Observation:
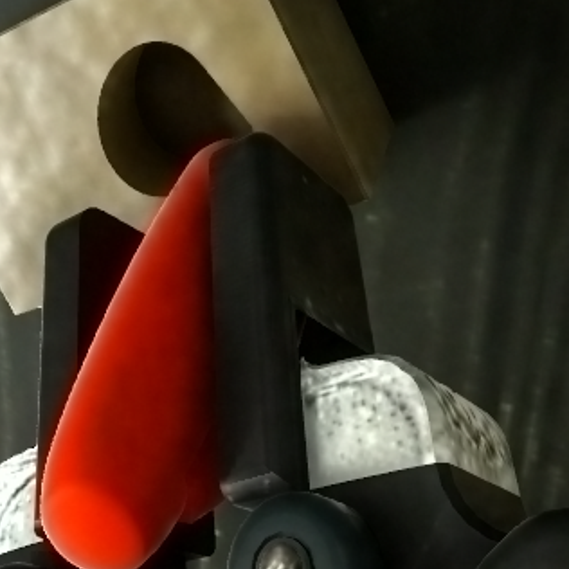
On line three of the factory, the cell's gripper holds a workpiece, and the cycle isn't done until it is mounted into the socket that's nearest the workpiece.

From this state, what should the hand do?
Swing the workpiece's back end 9° up in the image, pivoting on its leading end. Move the workpiece 0.013 m left and 0.008 m up in the image. Then slide it straight in.
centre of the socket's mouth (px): [169, 125]
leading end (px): [250, 207]
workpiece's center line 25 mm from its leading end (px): [195, 335]
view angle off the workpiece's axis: 38°
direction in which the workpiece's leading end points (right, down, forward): [0.30, -0.49, 0.82]
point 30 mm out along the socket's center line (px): [76, 221]
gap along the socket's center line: 0.005 m
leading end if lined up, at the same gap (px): [155, 139]
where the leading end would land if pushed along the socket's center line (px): [260, 190]
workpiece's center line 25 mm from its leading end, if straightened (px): [191, 307]
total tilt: 9°
